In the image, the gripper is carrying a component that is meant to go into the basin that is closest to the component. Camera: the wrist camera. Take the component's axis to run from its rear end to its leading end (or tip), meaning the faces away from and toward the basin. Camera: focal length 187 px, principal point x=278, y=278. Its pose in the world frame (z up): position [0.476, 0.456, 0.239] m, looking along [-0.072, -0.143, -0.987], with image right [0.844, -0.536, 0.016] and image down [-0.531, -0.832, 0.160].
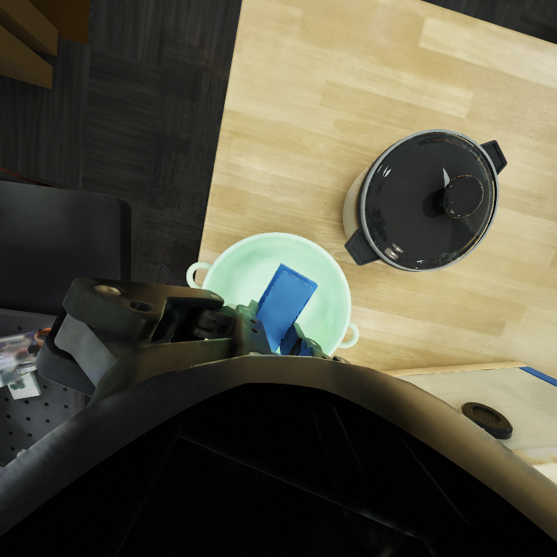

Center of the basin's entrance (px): x=275, y=310
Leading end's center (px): x=268, y=322
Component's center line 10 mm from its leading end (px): x=267, y=327
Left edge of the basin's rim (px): x=202, y=307
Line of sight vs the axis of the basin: 19°
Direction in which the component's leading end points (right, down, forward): [0.02, -0.21, 0.98]
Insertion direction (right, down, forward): [-0.02, -0.16, 0.99]
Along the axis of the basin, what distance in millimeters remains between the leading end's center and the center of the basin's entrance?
Unclear from this far: roughly 24 to 44 mm. A closer look would help.
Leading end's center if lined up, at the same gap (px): x=275, y=324
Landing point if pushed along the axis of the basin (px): x=270, y=308
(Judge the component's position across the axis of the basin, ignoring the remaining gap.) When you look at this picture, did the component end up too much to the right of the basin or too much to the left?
left
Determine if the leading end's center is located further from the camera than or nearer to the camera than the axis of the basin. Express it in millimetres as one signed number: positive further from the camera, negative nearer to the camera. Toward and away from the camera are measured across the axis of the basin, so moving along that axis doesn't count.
-1.9
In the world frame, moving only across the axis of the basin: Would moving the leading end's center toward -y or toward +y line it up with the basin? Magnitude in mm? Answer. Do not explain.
-y, 4.9 mm
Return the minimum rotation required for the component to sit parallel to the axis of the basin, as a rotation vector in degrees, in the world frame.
[-2, 3, 0]
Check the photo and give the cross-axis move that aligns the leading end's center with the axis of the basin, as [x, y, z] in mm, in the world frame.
[3.7, -4.9, 0.0]
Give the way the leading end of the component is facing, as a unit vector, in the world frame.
[0.06, 0.03, -1.00]
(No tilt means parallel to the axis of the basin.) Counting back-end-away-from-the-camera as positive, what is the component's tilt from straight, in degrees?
3 degrees
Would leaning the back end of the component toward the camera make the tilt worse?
No
